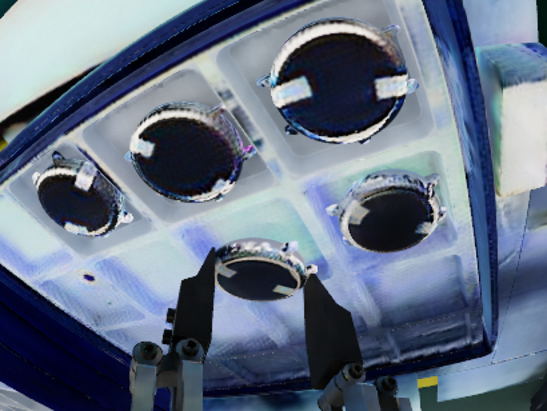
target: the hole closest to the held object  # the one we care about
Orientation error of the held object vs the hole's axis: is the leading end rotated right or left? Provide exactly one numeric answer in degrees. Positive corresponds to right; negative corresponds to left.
-1.2

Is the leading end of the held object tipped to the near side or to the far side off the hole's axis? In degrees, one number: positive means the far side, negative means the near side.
-5.0

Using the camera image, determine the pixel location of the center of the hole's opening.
(258, 256)

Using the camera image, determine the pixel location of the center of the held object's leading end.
(259, 260)

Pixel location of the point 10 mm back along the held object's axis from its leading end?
(257, 278)

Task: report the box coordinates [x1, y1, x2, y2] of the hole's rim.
[172, 195, 337, 300]

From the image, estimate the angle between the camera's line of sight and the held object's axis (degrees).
57.3

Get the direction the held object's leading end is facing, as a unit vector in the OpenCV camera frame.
[0.04, -0.79, 0.61]

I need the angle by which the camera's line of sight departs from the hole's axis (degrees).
51.7

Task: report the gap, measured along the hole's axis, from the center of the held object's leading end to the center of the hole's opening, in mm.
2.2

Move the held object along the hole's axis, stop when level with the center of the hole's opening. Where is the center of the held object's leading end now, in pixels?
(259, 257)
